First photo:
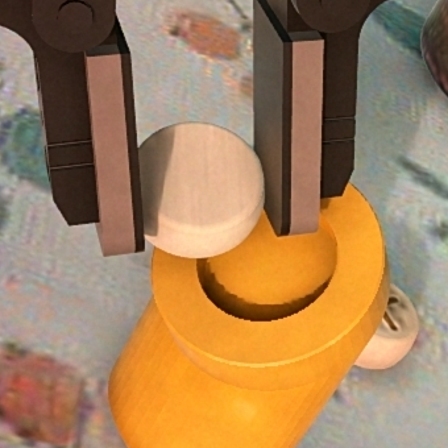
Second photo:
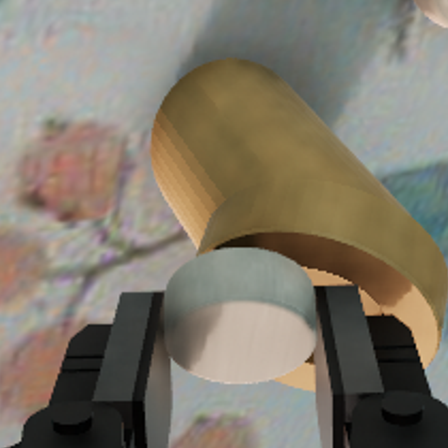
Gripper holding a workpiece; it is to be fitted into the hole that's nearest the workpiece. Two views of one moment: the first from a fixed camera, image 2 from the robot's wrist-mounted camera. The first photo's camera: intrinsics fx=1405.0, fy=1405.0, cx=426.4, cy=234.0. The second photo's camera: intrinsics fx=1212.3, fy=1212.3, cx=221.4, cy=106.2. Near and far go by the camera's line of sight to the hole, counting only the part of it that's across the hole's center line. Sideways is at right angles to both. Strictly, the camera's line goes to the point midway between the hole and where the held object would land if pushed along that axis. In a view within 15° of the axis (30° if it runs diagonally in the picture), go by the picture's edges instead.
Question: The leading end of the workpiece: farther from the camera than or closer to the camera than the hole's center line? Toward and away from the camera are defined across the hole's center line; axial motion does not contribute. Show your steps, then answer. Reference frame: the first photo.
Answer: The first photo: leading end at [193, 204], hole at [267, 257]
The second photo: leading end at [239, 290], hole at [310, 318]
Let g be the gap along the axis, d the offset away from the first photo's camera, and s the offset to the right in the first photo
s ≈ -8.7 mm
In the first photo it looks 13.3 mm out along the axis: 0.5 g + 0.86 d + 0.03 s = 13.3
In the second photo it looks -1.1 mm out along the axis: 0.81 g - 0.57 d - 0.16 s = -1.1
Solving: g = 5.7 mm, d = 12.5 mm
So: farther
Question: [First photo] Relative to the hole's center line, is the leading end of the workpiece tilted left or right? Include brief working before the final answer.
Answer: Leading end at [193, 204]
10 mm back along its center line: [197, 174]
If it were straight, that would be at [181, 175]
The difference has a component of 15.5 px right
At about 5.82 px/mm, that's 15.5 / 5.82 = 2.7 mm
Its back end leans asin(2.7 / 10) = 16° that way, so its leading end points left
So: left
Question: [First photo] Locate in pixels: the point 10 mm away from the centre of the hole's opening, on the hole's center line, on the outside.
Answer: [257, 229]
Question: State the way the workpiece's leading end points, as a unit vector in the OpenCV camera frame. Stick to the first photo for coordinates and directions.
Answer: [-0.21, 0.51, 0.84]
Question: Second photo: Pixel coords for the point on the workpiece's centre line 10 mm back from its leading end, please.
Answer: [241, 344]
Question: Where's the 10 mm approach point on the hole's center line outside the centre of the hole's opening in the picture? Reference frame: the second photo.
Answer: [297, 367]
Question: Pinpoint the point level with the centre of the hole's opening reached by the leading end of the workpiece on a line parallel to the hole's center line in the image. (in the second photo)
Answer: [248, 263]
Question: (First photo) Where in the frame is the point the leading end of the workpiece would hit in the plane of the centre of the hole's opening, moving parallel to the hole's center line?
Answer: [200, 219]
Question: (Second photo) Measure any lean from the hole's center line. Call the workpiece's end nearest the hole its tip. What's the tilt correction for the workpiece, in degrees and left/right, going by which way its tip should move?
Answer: 16° right
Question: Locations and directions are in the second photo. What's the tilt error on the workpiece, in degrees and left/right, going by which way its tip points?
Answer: 16° left
